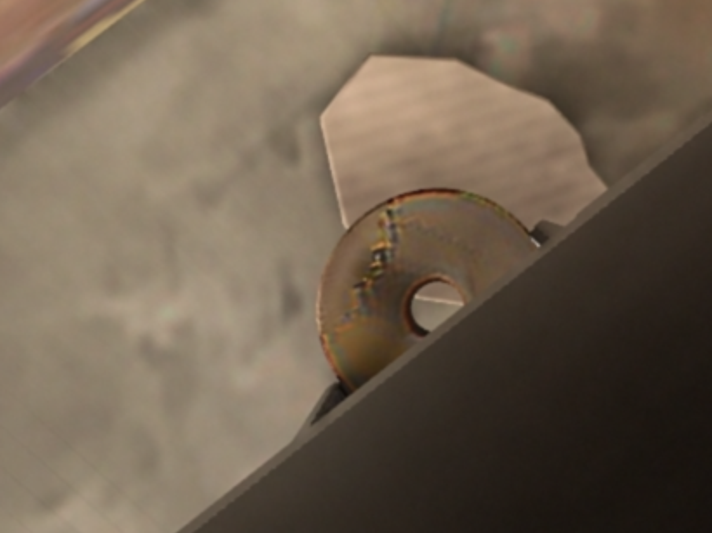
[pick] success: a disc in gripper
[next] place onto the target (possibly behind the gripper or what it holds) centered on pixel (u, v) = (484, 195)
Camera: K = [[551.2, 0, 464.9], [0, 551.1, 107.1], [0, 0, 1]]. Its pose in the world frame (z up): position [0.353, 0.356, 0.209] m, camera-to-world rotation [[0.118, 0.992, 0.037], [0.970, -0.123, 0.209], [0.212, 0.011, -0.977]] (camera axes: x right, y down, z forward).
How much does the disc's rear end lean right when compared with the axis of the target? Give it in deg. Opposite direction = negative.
-7
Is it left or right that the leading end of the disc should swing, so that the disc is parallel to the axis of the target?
left
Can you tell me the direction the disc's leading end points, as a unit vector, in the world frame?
[0.04, 0.12, -0.99]
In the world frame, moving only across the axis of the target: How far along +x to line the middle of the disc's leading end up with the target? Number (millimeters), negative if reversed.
-23.1
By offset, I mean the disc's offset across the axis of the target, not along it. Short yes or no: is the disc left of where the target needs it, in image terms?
Yes
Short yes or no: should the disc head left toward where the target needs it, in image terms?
No
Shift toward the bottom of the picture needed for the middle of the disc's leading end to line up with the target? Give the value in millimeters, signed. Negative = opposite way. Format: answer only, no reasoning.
-26.2
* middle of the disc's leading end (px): (437, 305)
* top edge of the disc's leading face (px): (437, 189)
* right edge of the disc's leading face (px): (551, 301)
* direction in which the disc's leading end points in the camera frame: [-0.09, 0.01, 1.00]
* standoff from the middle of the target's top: 37.6 mm
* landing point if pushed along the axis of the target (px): (420, 268)
